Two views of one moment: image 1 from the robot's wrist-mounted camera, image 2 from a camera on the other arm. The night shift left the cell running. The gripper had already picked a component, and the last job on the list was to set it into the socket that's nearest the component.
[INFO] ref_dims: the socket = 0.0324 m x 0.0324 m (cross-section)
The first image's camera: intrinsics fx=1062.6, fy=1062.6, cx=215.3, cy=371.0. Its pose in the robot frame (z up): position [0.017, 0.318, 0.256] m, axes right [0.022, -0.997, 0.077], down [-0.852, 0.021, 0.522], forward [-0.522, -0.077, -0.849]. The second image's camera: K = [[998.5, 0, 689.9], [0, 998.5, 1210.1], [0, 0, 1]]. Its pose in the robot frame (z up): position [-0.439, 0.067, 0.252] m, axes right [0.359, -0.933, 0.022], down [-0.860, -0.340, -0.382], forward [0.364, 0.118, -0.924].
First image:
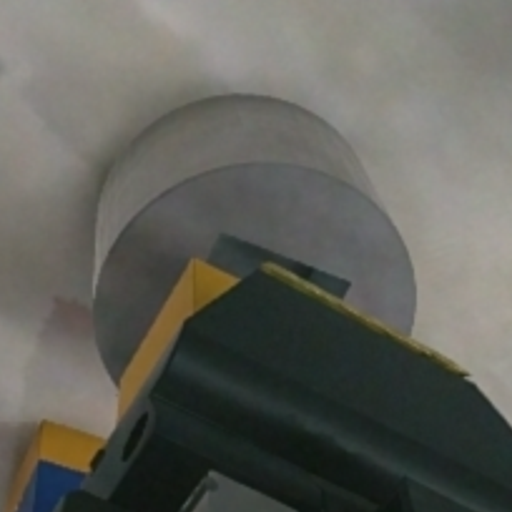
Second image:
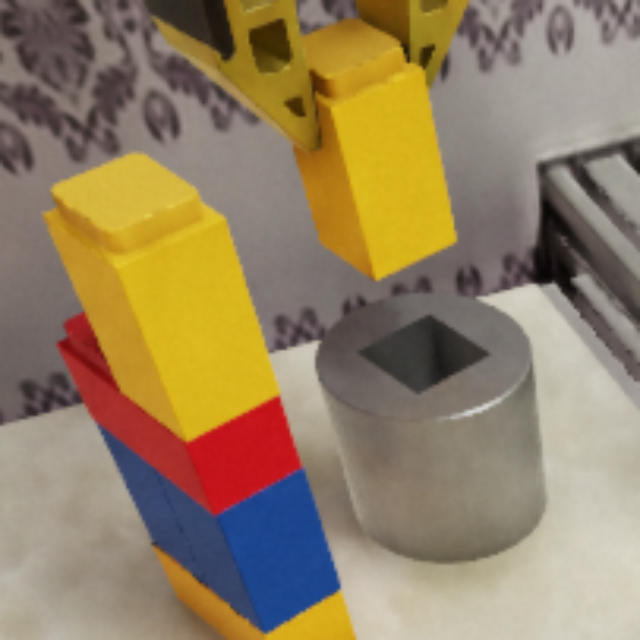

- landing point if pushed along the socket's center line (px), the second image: [407, 337]
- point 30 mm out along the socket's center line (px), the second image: [402, 240]
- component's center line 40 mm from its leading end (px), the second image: [344, 61]
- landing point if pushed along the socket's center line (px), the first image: [215, 295]
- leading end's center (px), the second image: [388, 242]
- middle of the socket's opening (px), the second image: [423, 353]

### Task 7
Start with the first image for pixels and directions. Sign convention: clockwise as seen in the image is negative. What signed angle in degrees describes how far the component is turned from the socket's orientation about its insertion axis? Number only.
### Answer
-4
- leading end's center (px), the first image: [225, 353]
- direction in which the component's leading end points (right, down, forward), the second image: [0.04, 0.39, 0.92]

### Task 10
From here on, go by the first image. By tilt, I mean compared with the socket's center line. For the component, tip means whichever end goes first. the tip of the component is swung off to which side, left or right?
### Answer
right

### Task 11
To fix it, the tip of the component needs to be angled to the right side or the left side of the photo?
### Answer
It needs to be angled to the left side.
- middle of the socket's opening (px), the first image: [256, 318]

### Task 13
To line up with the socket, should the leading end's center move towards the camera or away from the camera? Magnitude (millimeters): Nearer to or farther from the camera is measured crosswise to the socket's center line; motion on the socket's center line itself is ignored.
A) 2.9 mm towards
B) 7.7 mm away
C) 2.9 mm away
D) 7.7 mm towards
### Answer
B

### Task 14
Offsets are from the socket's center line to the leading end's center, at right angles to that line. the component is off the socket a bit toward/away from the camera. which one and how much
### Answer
toward, 7.7 mm
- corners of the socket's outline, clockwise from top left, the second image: [355, 352], [429, 314], [491, 354], [417, 394]
